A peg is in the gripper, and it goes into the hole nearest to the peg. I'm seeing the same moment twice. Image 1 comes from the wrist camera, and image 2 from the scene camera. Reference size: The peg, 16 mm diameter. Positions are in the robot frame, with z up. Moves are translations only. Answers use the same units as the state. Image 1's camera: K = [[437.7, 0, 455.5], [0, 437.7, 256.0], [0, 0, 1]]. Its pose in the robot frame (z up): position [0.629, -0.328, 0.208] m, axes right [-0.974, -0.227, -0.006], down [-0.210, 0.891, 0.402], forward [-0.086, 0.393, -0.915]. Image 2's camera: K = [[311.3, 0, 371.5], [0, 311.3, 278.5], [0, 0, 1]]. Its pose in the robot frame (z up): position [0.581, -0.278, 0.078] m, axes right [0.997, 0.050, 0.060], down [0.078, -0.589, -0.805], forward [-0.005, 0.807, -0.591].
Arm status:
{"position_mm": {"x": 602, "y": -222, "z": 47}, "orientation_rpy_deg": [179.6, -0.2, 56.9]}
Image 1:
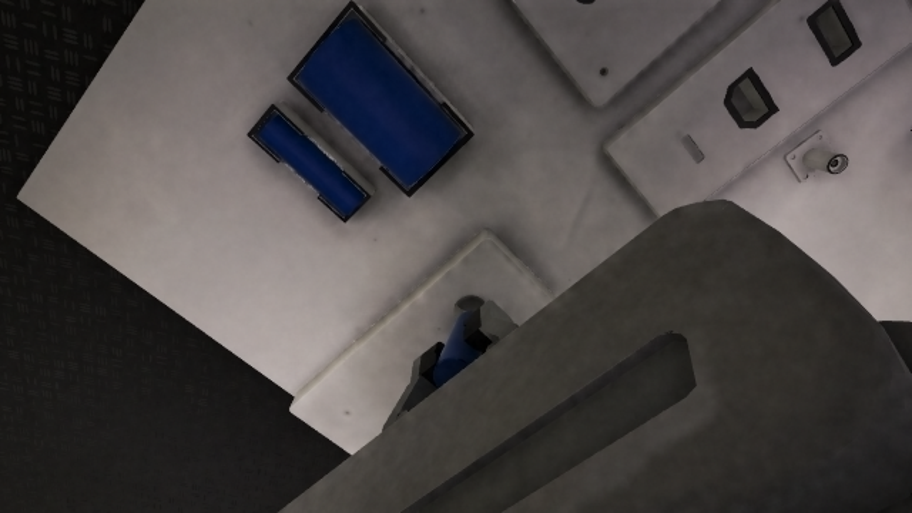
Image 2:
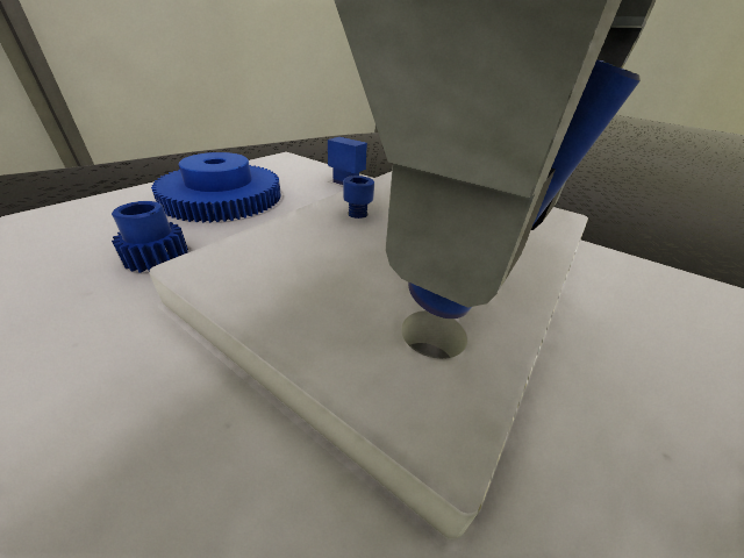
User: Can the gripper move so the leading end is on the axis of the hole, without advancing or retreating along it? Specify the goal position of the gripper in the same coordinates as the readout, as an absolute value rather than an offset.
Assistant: {"x": 603, "y": -224, "z": 47}
